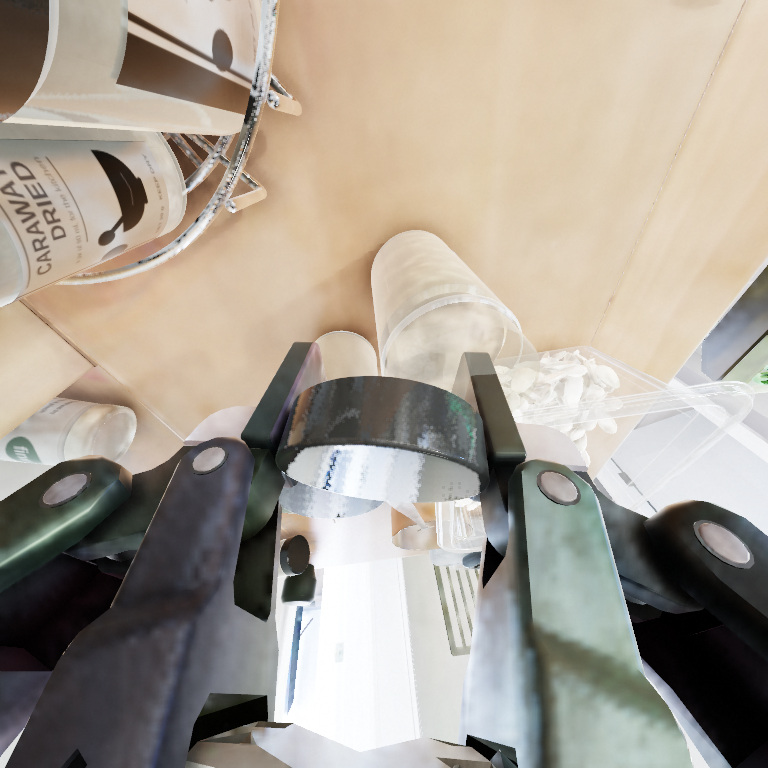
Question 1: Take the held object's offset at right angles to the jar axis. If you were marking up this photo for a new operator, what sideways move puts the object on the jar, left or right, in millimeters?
Right, 21 mm

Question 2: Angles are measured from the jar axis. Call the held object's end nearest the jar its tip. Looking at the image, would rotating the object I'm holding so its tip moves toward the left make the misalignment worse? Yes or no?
No

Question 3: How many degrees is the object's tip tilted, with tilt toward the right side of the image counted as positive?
13°

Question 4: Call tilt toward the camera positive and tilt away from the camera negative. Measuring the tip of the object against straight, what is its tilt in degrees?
+11°

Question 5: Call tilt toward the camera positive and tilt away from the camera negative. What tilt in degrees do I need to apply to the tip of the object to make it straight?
-11°
